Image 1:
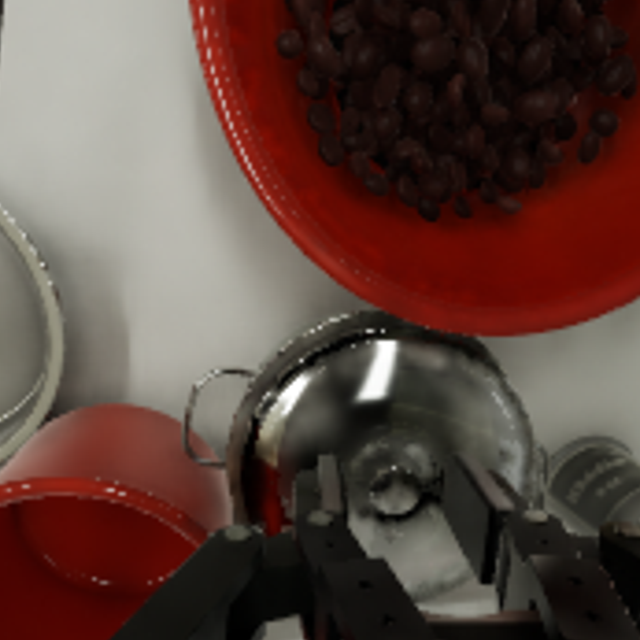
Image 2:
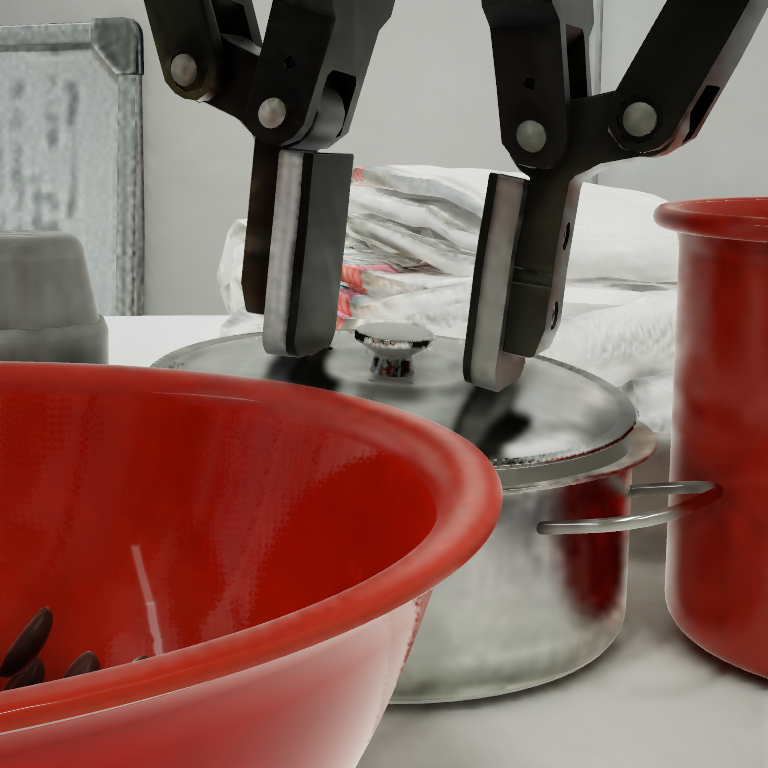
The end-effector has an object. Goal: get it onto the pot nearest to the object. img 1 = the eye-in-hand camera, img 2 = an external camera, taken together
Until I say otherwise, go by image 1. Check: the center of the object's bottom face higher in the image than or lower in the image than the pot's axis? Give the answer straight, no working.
lower

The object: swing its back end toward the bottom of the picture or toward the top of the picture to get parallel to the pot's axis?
down

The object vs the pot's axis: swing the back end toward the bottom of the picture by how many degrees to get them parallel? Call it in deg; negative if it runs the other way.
3.6

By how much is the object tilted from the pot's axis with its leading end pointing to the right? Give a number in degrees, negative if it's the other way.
5.5

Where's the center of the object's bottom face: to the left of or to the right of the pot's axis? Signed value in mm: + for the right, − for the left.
1

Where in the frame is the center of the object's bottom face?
(389, 476)

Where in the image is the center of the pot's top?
(378, 462)

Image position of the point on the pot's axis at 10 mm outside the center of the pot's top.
(387, 474)

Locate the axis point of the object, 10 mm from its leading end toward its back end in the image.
(395, 488)

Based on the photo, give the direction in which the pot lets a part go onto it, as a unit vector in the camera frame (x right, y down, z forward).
[-0.13, -0.33, 0.93]

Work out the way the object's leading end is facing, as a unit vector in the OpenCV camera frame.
[-0.04, -0.27, 0.96]

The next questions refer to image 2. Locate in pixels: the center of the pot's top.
(394, 431)

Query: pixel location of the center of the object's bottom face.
(390, 391)

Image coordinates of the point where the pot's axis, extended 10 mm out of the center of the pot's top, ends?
(394, 379)

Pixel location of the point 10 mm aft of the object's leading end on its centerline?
(394, 340)

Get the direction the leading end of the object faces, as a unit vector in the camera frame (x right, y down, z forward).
[-0.07, 0.96, 0.27]

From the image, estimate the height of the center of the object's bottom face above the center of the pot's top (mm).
7

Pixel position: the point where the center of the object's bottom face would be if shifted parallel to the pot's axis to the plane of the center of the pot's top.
(390, 428)

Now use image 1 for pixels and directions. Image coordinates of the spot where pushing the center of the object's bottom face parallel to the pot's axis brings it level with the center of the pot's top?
(382, 467)
